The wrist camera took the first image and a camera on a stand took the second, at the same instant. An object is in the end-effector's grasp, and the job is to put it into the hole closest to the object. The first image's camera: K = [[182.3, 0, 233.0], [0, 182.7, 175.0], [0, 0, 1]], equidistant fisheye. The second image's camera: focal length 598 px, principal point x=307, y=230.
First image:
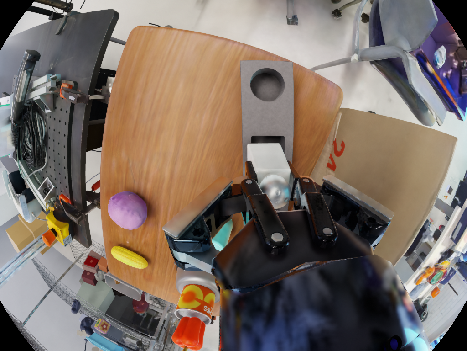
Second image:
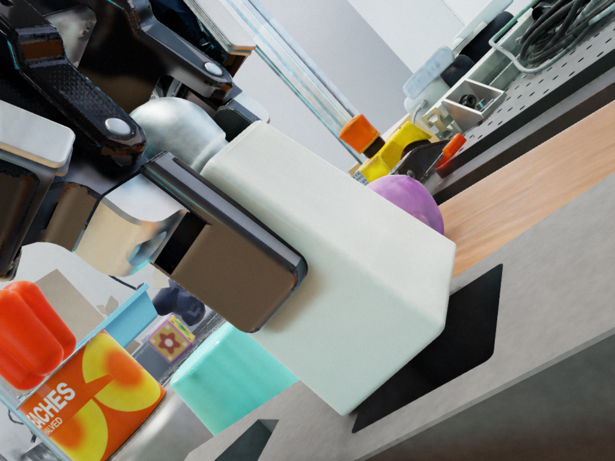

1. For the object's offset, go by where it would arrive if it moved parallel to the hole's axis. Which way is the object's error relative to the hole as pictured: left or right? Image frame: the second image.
Left
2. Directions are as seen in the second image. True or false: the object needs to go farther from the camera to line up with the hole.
False
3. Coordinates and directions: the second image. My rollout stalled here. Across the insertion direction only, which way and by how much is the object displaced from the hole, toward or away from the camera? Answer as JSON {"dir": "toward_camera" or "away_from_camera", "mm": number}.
{"dir": "away_from_camera", "mm": 7.5}
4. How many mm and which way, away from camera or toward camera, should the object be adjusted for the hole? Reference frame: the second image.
7.5 mm toward the camera.
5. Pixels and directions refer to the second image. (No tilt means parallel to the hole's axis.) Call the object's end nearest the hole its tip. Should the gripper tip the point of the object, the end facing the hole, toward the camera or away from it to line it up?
Away from it
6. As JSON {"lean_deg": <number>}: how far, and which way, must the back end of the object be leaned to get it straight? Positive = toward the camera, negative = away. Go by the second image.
{"lean_deg": 2}
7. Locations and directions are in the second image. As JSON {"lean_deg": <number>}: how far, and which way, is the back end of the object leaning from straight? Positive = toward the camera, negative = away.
{"lean_deg": -2}
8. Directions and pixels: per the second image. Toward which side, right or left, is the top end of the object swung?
left
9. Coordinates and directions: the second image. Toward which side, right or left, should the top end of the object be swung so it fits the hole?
right
